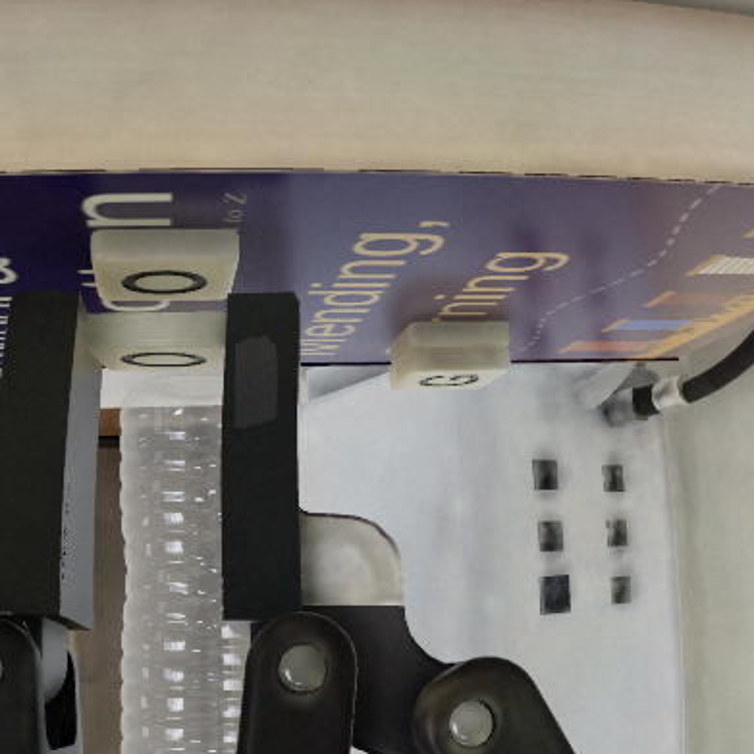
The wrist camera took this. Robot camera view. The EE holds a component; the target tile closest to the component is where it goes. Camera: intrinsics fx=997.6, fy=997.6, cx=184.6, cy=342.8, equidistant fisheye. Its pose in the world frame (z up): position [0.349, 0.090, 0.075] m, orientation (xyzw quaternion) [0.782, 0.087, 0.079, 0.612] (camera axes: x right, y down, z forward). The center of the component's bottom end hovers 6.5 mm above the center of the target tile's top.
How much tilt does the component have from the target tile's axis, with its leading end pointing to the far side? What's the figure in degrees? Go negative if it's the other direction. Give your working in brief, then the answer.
Leading end at [164, 328]
10 mm back along its center line: [163, 401]
If it were straight, that would be at [165, 401]
The difference has a component of 0.6 px to the far side
At about 1.37 px/mm, that's 0.6 / 1.37 = 0.4 mm
Its rear end leans asin(0.4 / 10) = 2° that way, so its leading end points to the near side
Answer: -2

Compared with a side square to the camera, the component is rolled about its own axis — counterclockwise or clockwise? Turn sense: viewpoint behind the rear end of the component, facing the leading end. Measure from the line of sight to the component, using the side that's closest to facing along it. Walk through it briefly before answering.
Across its leading end, its midline runs from [94, 329] to [235, 327]
Square to the camera, that would run from [93, 327] to [235, 329]
So it's rolled about 8° counterclockwise
Answer: Counterclockwise

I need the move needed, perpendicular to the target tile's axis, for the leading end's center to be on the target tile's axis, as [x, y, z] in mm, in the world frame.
[0.1, -0.2, 0.0]

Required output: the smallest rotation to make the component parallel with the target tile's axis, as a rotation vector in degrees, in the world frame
[-3, 1, 0]

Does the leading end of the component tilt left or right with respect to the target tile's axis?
Right

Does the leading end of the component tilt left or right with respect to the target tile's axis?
Right

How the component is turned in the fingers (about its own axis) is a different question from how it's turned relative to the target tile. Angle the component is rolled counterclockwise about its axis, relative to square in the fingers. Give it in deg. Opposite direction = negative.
2

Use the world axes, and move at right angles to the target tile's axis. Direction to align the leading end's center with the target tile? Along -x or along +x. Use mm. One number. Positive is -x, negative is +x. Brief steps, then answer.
Move right ≈ 0.1 mm, along [0.98, 0.22, 0.00]
Move to the far side ≈ 0.2 mm, along [0.22, -0.98, 0.00]
x: 0.1 × 0.98 + 0.2 × 0.22 = 0.1 mm
Answer: -0.1

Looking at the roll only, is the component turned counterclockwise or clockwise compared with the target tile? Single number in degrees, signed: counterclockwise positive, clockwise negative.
8

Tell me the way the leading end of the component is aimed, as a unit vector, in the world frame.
[0.02, 0.05, -1.00]

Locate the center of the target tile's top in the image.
[164, 282]

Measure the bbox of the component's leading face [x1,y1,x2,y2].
[79, 310, 239, 342]

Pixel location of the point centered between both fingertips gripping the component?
[158, 324]

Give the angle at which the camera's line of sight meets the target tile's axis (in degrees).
73

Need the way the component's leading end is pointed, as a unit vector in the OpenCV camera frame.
[0.01, -0.98, 0.20]

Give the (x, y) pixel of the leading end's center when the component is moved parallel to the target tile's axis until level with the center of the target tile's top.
[164, 282]

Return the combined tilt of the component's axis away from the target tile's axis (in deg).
3
